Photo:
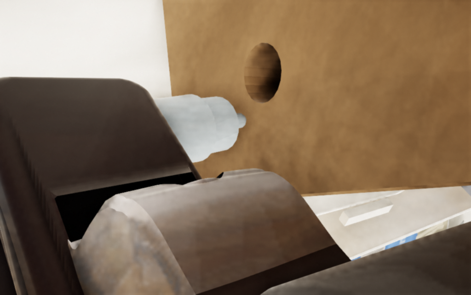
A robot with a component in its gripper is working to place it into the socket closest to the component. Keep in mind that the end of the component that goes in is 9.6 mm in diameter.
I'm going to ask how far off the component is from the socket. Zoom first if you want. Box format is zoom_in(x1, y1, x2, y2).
zoom_in(20, 0, 300, 280)
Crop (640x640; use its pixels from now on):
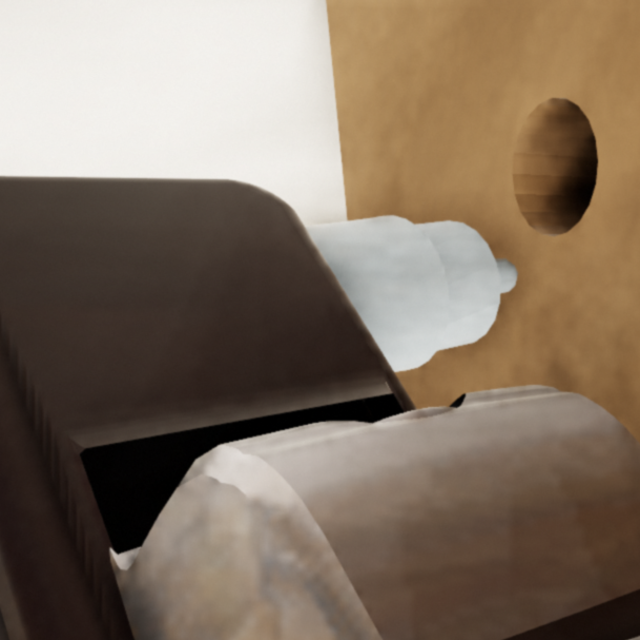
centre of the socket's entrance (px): (553, 167)
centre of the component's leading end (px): (511, 273)
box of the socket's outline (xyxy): [512, 97, 598, 236]
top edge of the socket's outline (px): (554, 97)
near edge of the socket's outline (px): (598, 165)
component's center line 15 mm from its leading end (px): (373, 296)
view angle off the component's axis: 42.6°
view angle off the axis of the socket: 51.7°
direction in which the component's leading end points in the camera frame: [0.68, -0.15, 0.72]
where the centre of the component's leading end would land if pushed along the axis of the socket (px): (533, 273)
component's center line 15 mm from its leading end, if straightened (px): (348, 275)
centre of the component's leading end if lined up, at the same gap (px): (530, 166)

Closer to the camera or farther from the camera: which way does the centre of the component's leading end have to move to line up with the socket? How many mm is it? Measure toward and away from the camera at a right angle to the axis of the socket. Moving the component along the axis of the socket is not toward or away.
closer, 2 mm

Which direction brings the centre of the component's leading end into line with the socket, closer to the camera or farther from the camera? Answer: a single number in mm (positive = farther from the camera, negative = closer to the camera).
-2

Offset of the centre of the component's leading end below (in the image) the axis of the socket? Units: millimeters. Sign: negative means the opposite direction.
9

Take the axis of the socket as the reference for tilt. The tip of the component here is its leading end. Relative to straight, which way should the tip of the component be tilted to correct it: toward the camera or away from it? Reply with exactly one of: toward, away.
toward

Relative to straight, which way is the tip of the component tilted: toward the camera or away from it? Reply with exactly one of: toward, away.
away

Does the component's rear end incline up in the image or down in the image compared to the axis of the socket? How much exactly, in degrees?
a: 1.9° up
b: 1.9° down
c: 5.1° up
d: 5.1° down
d

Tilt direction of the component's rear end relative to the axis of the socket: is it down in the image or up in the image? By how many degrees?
down, 5.1°
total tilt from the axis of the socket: 12.7°
